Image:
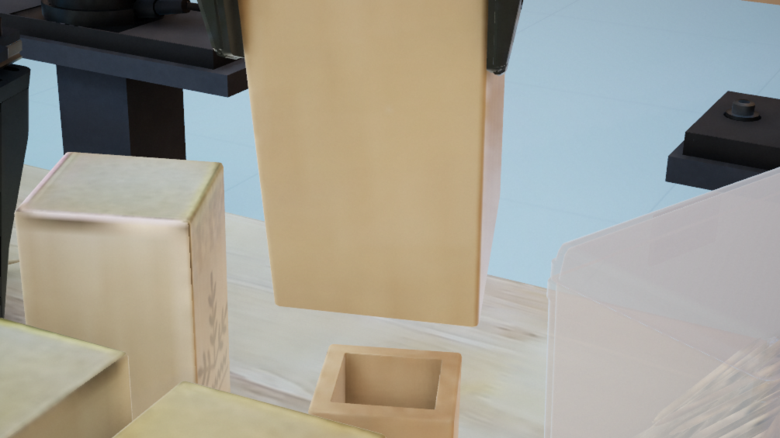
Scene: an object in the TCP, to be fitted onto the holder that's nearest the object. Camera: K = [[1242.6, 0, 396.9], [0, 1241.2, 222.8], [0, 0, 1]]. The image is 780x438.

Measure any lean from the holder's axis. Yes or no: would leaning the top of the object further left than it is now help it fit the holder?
no
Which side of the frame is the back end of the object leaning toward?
Left
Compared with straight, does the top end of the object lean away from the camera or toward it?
toward
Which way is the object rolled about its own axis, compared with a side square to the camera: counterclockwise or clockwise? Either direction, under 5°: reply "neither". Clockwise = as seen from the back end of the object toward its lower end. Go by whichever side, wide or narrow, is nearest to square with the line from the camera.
Clockwise
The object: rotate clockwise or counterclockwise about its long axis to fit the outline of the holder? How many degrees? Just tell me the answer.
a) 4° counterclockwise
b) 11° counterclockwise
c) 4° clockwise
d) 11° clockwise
a
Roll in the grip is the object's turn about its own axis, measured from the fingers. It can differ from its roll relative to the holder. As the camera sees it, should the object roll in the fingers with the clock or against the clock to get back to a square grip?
against the clock
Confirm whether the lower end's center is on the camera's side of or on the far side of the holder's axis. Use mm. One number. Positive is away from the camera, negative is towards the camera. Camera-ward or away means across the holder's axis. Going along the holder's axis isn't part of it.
1.9
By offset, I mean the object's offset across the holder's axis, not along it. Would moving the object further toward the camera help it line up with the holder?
Yes
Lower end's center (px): (392, 247)
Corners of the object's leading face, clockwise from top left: (317, 177), (500, 193), (478, 328), (272, 307)
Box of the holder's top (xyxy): [306, 341, 463, 421]
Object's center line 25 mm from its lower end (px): (388, 156)
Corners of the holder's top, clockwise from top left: (328, 341), (463, 351), (455, 421), (306, 410)
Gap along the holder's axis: 31.5 mm
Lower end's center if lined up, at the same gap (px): (391, 251)
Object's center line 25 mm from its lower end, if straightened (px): (394, 137)
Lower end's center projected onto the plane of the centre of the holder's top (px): (389, 375)
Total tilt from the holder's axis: 19°
